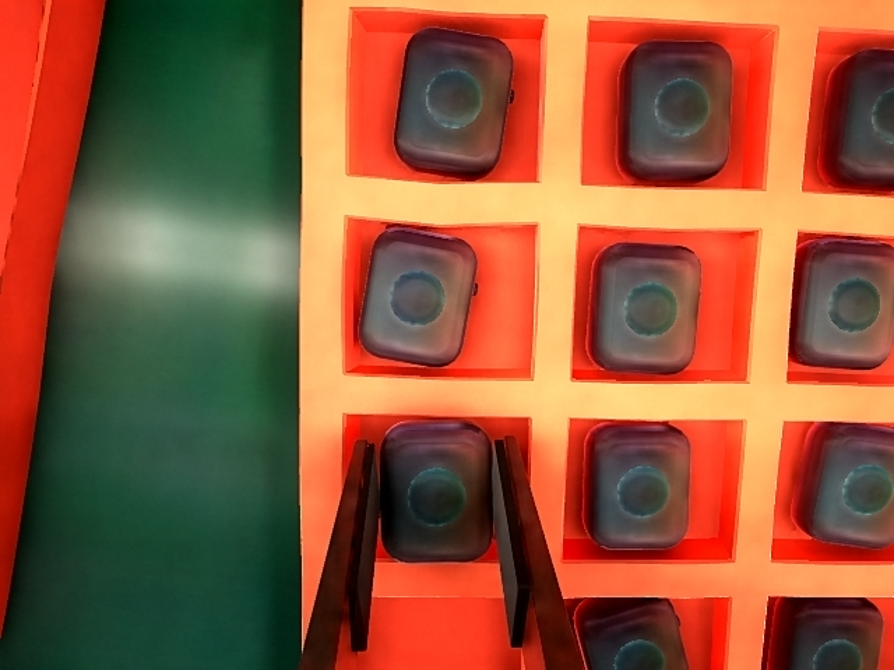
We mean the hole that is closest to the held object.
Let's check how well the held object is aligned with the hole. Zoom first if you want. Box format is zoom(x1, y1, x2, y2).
zoom(200, 280, 590, 670)
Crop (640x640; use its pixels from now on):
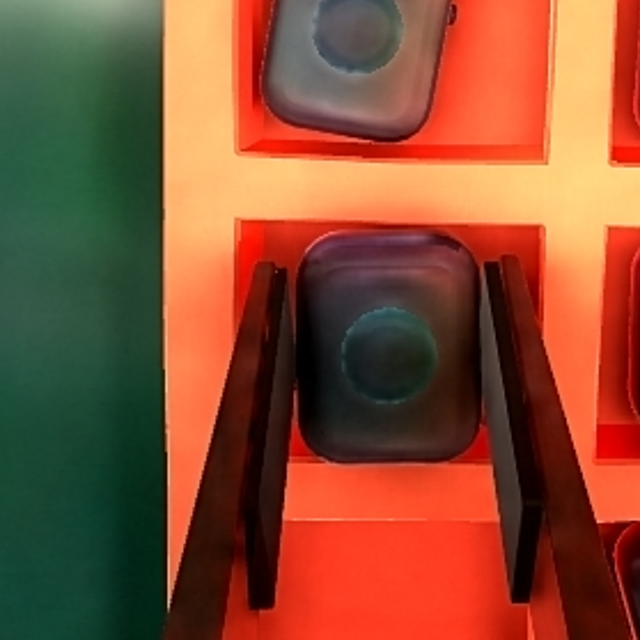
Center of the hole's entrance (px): (389, 343)
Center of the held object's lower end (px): (389, 336)
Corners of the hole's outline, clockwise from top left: (238, 218), (546, 225), (535, 463), (235, 459)
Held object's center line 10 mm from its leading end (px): (389, 352)
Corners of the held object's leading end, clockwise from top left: (299, 229), (475, 227), (477, 443), (302, 446)
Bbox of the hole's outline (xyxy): [235, 218, 546, 463]
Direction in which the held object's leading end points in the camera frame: [-0.02, -0.02, 1.00]
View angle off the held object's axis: 18 deg
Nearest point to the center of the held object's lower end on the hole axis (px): (390, 347)
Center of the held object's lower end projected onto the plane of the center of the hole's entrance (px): (388, 332)
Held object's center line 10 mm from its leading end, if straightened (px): (389, 355)

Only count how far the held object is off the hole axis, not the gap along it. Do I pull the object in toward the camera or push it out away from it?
Push it out away from the camera, 2.4 mm.

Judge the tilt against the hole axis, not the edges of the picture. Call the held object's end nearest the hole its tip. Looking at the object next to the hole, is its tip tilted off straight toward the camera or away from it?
Its tip is tilted off away from the camera.

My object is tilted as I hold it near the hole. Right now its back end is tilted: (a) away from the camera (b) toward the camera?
b
